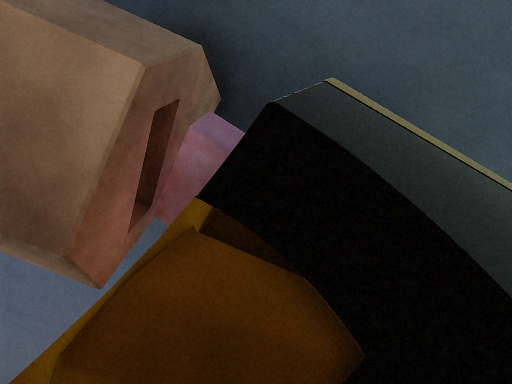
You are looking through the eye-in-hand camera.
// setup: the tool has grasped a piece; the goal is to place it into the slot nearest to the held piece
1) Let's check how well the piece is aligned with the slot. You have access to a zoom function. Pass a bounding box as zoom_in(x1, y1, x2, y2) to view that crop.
zoom_in(0, 40, 260, 300)
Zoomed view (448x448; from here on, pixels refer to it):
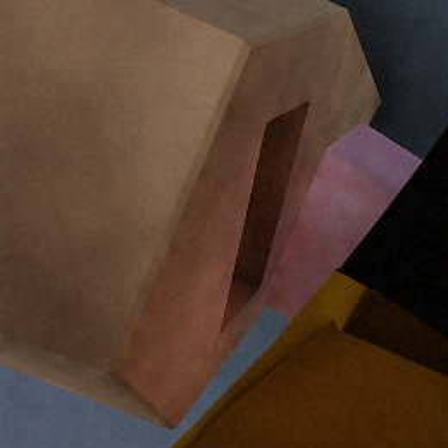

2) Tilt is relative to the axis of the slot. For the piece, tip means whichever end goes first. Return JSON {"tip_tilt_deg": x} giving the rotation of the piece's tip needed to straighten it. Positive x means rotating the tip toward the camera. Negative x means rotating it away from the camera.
{"tip_tilt_deg": 1.7}

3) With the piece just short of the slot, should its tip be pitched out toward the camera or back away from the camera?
Out toward the camera

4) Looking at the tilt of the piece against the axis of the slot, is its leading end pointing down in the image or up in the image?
Up

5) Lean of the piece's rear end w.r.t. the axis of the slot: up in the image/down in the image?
Down

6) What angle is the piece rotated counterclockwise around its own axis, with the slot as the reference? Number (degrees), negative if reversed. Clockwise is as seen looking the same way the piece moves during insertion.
7.3

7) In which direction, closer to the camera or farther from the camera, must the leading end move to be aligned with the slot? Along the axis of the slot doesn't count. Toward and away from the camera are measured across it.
Closer

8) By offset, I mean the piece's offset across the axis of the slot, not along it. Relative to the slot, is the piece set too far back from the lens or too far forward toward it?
Too far back from the lens, 5.9 mm.
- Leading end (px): [306, 217]
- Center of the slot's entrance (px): [262, 221]
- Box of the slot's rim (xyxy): [216, 93, 312, 341]
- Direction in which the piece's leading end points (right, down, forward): [-0.84, -0.54, -0.04]
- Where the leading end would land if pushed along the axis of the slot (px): [281, 206]
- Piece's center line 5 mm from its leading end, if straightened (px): [339, 230]
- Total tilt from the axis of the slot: 10.0 deg
